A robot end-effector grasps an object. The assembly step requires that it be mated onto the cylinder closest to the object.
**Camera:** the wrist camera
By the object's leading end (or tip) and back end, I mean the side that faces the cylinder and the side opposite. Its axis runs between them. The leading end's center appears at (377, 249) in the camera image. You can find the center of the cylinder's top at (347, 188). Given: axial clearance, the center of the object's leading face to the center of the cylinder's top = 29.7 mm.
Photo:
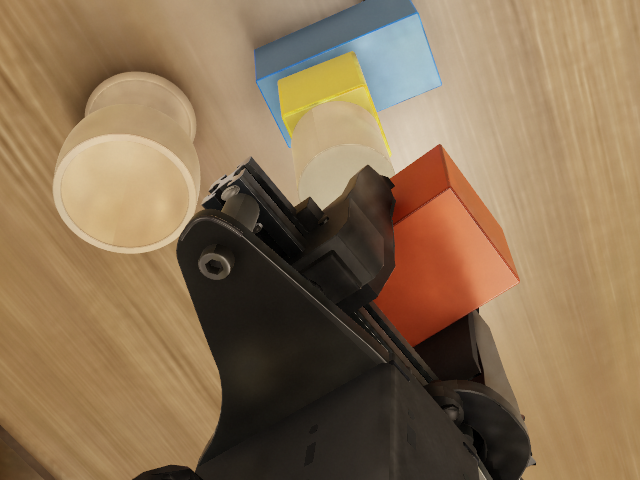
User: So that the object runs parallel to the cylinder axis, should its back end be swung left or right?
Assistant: Right

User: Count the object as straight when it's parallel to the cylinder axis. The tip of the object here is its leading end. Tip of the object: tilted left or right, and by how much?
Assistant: Right by 6°

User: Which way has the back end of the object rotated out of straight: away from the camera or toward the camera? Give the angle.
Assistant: Toward the camera, 12°

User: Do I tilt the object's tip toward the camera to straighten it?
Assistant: Yes.

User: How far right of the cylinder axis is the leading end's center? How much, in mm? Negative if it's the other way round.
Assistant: 4.1

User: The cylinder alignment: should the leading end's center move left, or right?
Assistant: Left

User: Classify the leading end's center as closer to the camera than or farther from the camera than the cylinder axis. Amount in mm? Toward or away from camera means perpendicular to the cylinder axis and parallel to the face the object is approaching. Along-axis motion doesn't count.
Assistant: 2.8 mm farther

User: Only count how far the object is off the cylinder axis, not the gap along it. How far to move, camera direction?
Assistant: 2.8 mm toward the camera.
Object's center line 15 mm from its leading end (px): (378, 275)
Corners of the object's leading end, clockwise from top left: (257, 270), (439, 142), (504, 228), (323, 343)
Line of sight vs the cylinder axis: 32°
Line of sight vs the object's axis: 26°
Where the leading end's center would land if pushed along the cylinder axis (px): (362, 192)
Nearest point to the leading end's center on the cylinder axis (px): (361, 245)
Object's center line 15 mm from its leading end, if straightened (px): (387, 284)
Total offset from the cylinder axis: 5.0 mm
